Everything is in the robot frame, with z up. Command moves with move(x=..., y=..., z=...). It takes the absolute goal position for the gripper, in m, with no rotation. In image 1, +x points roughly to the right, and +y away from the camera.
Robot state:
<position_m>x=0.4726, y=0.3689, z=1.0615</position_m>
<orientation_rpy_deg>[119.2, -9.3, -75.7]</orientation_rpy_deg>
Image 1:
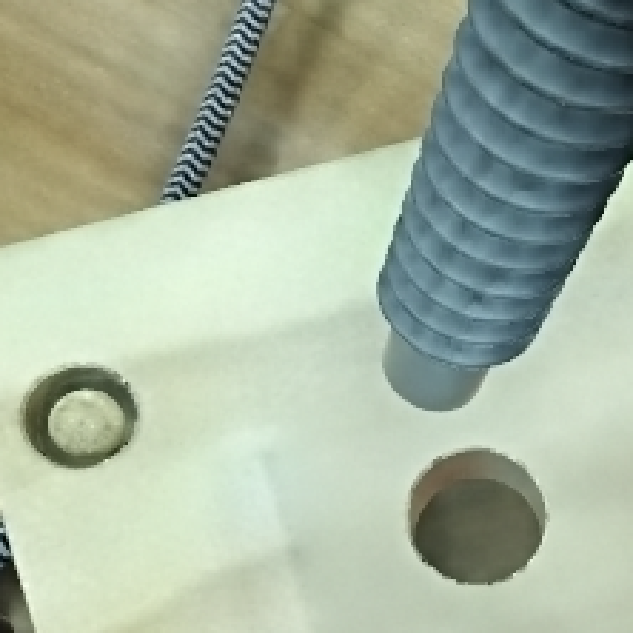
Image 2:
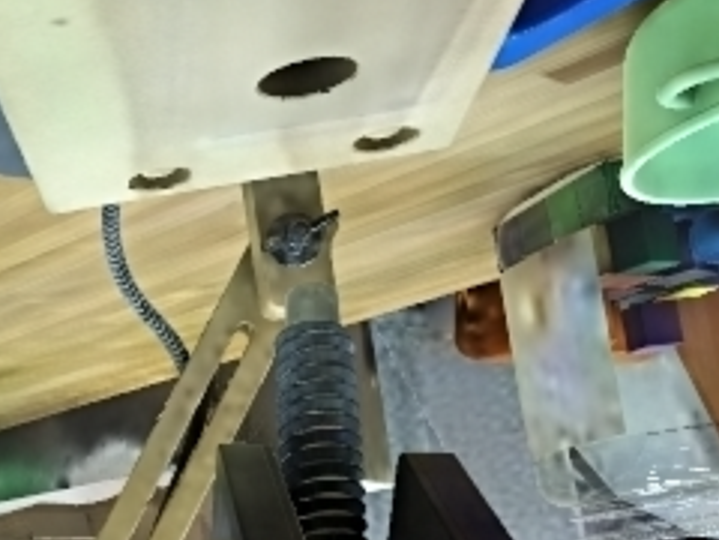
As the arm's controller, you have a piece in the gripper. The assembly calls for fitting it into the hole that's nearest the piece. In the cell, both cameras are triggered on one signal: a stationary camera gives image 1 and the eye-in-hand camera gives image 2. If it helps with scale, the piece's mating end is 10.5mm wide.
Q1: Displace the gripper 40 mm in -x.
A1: move(x=0.4326, y=0.3689, z=1.0615)
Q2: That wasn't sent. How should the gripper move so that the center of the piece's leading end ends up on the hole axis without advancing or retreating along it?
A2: move(x=0.4760, y=0.3659, z=1.0615)
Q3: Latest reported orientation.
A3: [119.2, -9.3, -75.7]
